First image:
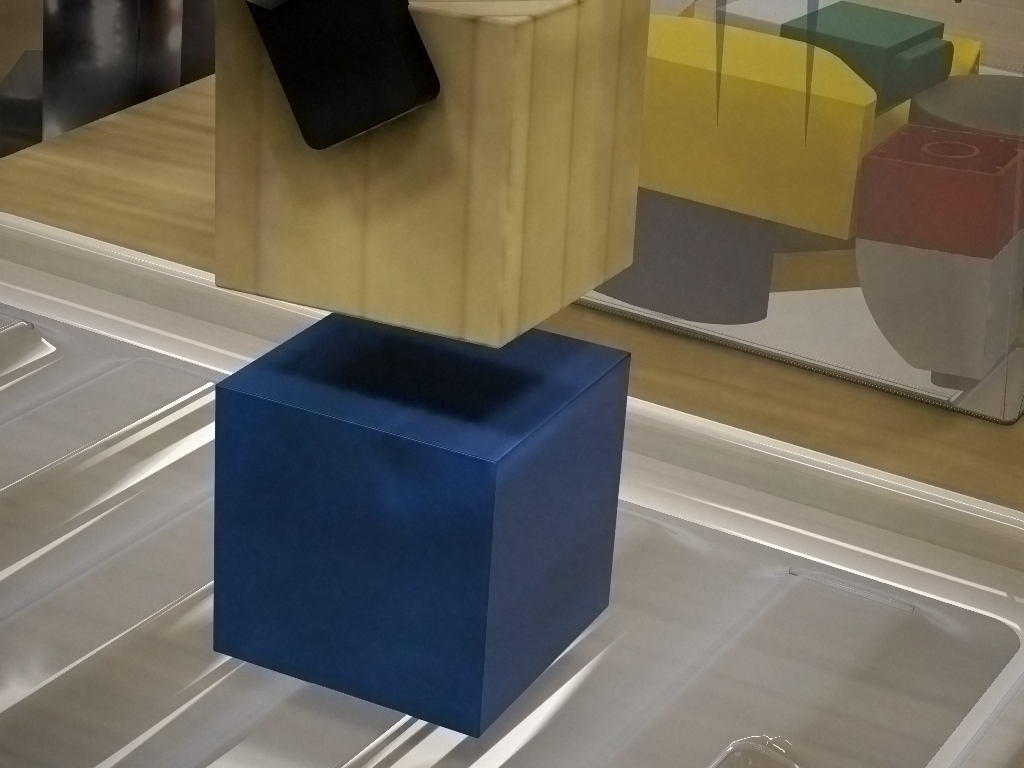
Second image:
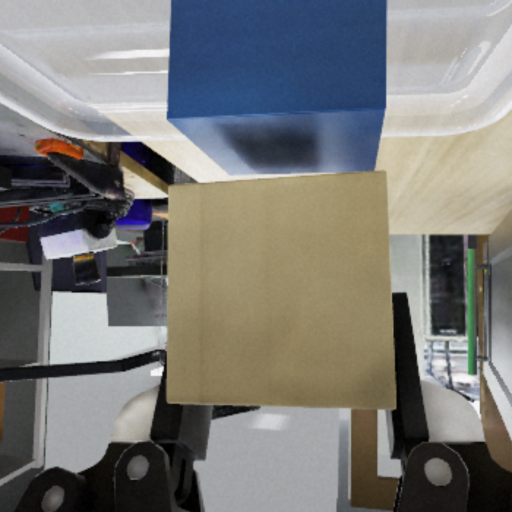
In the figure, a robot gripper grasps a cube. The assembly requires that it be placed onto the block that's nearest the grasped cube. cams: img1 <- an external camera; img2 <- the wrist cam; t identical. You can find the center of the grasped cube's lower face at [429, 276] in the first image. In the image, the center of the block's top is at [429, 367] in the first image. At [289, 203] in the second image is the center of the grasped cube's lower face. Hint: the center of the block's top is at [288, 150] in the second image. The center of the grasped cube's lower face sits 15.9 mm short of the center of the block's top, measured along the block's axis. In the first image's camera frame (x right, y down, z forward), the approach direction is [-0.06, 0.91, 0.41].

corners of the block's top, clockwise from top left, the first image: [212, 384], [371, 285], [634, 351], [497, 463]
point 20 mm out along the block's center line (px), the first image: [434, 256]
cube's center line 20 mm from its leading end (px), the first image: [433, 160]
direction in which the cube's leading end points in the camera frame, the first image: [-0.05, 0.93, 0.36]
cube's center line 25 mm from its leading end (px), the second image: [290, 290]
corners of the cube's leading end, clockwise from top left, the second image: [167, 184], [386, 168], [374, 217], [230, 224]
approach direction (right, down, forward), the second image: [0.02, -1.00, 0.05]
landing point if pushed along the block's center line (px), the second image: [290, 148]
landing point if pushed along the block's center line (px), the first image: [424, 363]

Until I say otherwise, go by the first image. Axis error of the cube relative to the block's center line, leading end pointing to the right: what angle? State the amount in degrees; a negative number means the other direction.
1

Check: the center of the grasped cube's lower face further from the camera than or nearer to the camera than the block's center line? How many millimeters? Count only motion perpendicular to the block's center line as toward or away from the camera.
further, 1 mm

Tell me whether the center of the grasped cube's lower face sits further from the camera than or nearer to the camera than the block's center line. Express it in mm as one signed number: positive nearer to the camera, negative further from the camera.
-1

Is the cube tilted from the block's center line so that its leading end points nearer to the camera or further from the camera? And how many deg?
nearer, 3 deg

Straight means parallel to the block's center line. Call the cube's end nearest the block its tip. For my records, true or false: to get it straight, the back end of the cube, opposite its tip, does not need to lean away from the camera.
True
